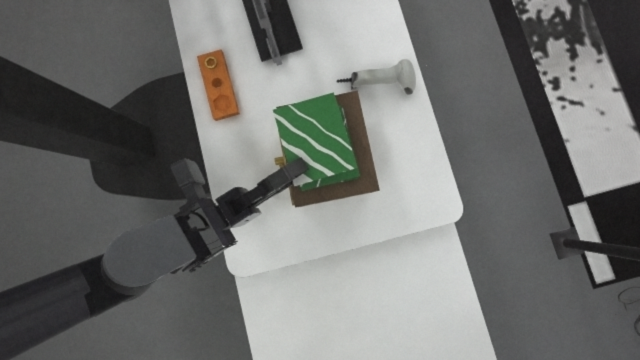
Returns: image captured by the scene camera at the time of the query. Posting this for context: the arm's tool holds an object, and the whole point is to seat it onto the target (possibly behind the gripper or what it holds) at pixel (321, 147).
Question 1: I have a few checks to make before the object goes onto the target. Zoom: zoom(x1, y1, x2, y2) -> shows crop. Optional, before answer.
zoom(250, 50, 430, 230)
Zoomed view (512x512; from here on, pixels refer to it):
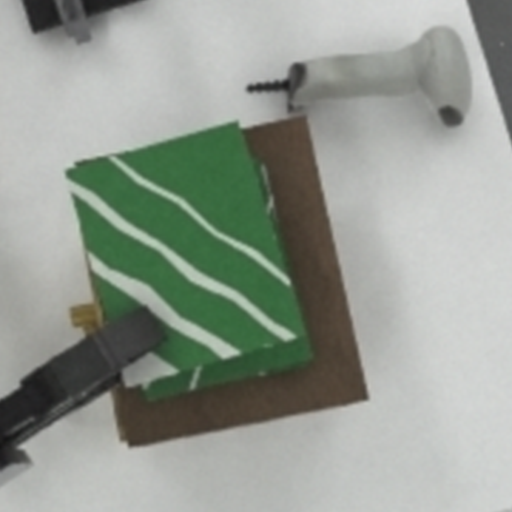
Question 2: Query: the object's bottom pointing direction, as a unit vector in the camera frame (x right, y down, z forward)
[0.01, 0.12, 0.99]
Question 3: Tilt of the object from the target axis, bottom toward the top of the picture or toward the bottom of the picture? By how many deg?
Down, 1°
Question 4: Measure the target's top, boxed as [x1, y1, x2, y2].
[96, 156, 314, 401]
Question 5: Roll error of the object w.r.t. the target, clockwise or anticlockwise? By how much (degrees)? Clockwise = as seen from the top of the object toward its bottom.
Anticlockwise, 2°
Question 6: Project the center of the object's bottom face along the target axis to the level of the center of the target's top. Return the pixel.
(185,266)
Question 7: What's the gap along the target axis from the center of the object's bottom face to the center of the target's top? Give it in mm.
Hard to tell from nearly end-on: roughly 20 to 74 mm. A look from the side would settle it.
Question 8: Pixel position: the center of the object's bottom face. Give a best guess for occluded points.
(183,253)
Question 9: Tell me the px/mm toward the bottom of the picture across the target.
1.4
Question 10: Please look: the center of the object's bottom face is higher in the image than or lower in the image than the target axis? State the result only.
Higher
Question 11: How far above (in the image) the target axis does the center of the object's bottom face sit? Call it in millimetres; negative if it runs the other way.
8
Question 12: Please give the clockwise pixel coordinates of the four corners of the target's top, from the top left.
(96,197), (259,156), (314,358), (146,401)
